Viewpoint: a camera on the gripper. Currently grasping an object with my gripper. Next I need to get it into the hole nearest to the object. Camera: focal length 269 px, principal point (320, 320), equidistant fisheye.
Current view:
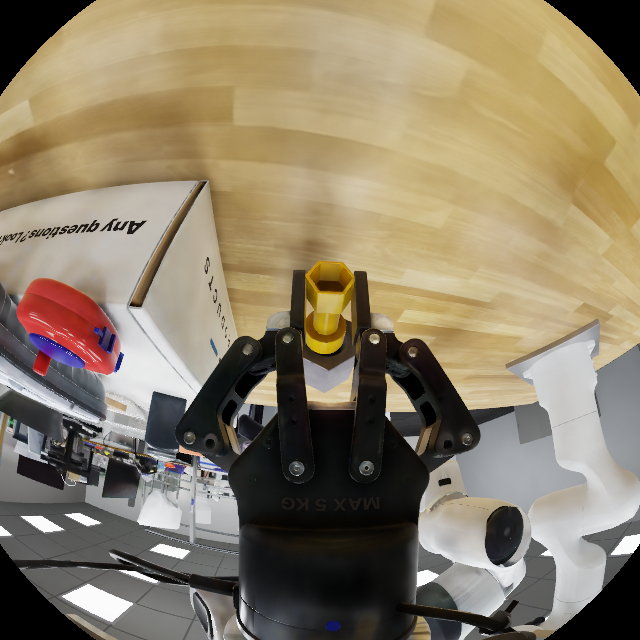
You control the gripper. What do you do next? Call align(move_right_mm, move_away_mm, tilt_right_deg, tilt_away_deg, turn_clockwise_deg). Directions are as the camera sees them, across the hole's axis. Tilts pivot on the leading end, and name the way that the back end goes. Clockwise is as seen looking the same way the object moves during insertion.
align(2.2, 0.5, 0, -2, 0)

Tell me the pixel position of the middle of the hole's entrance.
(327, 338)

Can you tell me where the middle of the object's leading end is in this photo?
(324, 337)

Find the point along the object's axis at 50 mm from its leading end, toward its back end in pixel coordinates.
(329, 294)

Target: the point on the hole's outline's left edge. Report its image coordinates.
(307, 335)

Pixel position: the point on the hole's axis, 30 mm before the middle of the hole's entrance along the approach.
(330, 316)

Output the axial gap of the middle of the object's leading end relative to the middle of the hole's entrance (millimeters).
2.4 mm

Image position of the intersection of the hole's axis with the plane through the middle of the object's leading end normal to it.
(327, 336)

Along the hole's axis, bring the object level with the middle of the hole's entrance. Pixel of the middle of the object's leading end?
(324, 338)

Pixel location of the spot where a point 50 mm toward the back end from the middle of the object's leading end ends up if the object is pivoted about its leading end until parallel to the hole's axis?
(329, 296)
